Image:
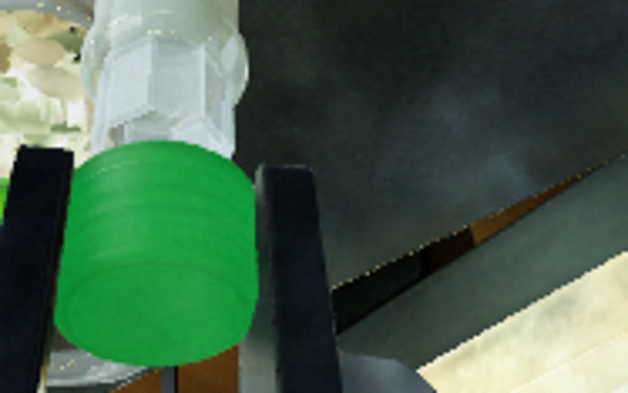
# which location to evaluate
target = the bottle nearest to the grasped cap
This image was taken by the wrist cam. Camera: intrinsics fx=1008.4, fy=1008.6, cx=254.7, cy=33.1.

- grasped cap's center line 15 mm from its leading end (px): (156, 295)
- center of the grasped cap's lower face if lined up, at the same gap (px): (158, 204)
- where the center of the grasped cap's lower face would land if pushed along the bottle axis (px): (160, 147)
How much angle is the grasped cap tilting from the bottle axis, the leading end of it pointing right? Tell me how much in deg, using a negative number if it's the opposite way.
-0.8
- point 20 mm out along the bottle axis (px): (155, 275)
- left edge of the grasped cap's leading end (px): (61, 194)
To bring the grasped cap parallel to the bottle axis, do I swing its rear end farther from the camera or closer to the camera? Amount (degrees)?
closer, 1.9°
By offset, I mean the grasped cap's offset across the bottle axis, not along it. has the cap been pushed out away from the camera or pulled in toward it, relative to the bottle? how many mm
pulled in toward the camera, 1.6 mm
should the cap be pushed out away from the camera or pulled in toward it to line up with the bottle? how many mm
pushed out away from the camera, 1.6 mm
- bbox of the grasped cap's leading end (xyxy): [61, 131, 254, 253]
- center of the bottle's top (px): (160, 155)
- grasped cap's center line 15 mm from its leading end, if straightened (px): (154, 293)
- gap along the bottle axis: 8.7 mm
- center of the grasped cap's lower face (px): (158, 196)
